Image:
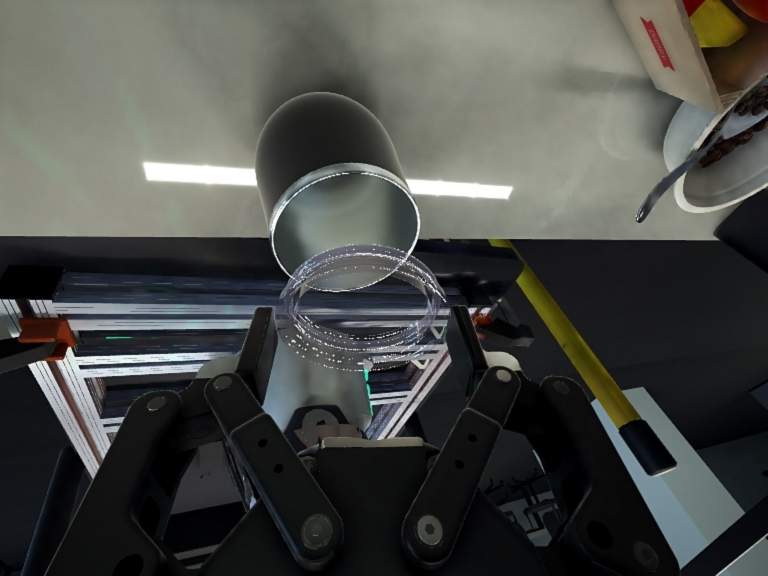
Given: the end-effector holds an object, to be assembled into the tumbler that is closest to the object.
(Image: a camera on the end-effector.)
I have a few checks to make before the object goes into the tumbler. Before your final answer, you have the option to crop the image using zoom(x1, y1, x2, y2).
zoom(240, 90, 530, 380)
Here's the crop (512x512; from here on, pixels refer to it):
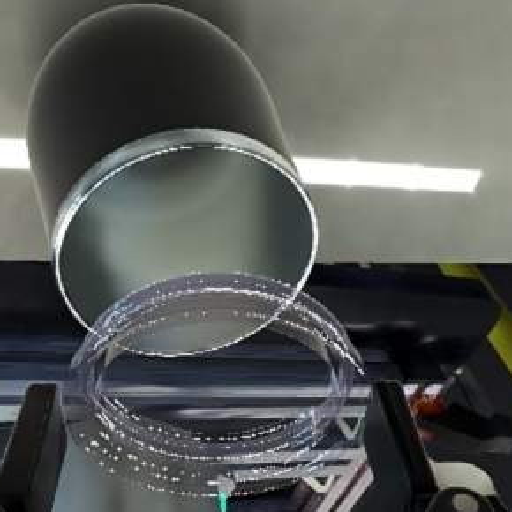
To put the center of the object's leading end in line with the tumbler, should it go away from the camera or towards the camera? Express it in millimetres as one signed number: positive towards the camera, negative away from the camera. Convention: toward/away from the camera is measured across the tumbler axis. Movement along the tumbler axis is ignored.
8.8
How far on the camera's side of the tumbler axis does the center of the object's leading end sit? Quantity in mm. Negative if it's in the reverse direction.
-8.8
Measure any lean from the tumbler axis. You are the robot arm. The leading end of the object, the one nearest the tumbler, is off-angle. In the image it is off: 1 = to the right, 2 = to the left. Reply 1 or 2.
1
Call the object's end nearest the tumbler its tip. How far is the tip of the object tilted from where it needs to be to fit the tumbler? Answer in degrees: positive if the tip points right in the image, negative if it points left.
+12°
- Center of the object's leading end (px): (218, 367)
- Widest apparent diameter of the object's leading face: 259 px
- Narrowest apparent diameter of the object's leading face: 170 px
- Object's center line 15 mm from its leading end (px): (218, 412)
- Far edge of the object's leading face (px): (239, 439)
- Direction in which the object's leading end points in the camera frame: [-0.05, -0.74, 0.67]
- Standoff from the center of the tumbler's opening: 33.6 mm
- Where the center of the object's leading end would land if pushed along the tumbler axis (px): (193, 287)
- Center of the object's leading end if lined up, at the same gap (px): (217, 345)
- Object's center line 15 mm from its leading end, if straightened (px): (230, 410)
